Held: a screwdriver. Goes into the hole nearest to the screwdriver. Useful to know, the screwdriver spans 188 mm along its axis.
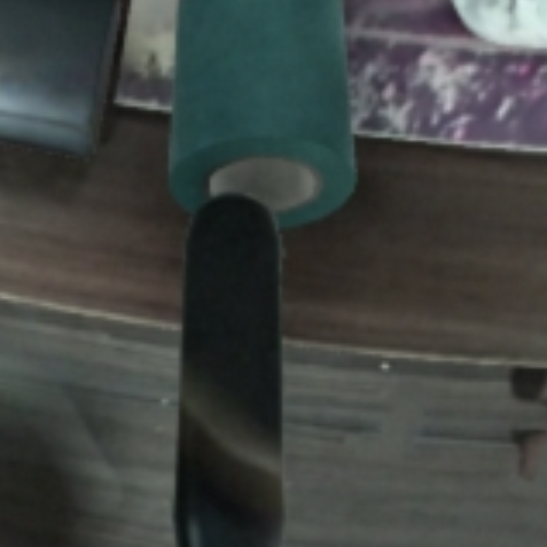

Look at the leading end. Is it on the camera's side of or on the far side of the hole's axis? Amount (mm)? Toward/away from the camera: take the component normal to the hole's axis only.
Camera's side, 0.5 mm

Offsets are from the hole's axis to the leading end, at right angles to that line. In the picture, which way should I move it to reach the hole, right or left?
right

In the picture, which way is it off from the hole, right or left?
left
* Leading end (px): (233, 198)
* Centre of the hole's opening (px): (262, 186)
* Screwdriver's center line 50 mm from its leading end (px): (230, 444)
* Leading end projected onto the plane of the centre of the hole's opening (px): (233, 185)
